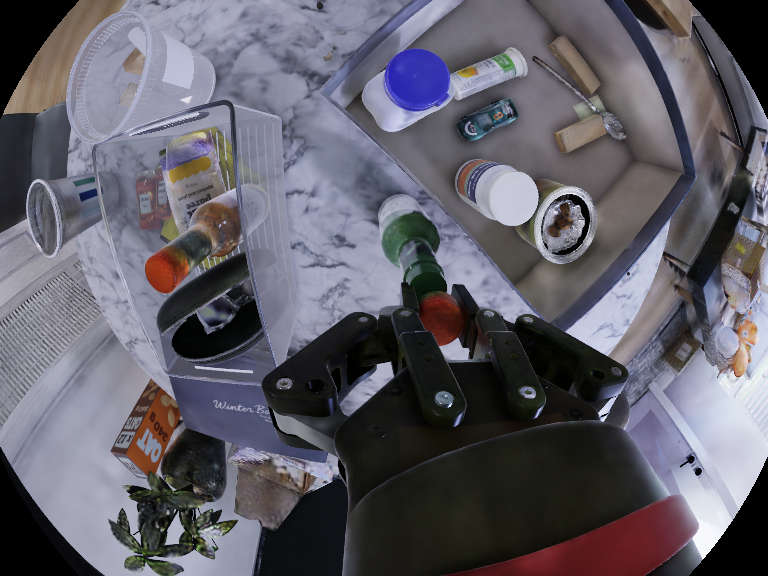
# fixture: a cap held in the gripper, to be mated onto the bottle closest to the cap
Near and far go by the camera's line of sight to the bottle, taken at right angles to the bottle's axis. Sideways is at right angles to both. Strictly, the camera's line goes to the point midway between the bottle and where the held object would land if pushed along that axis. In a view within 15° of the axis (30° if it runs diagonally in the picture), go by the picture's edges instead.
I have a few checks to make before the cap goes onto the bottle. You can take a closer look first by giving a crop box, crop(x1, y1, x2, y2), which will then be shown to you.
crop(370, 250, 470, 350)
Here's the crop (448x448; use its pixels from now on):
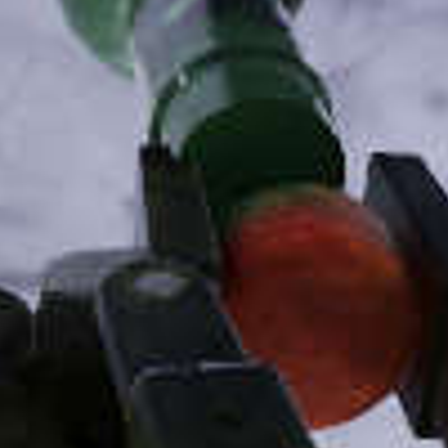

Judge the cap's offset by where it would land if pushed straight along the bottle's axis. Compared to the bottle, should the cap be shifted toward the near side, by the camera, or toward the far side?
Toward the near side, 8.6 mm.
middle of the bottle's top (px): (259, 179)
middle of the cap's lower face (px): (294, 278)
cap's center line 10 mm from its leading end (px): (308, 319)
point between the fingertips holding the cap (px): (274, 217)
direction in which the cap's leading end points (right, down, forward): [-0.01, -0.40, 0.92]
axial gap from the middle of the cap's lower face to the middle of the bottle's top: 10.8 mm
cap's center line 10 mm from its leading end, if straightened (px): (310, 325)
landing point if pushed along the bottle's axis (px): (278, 233)
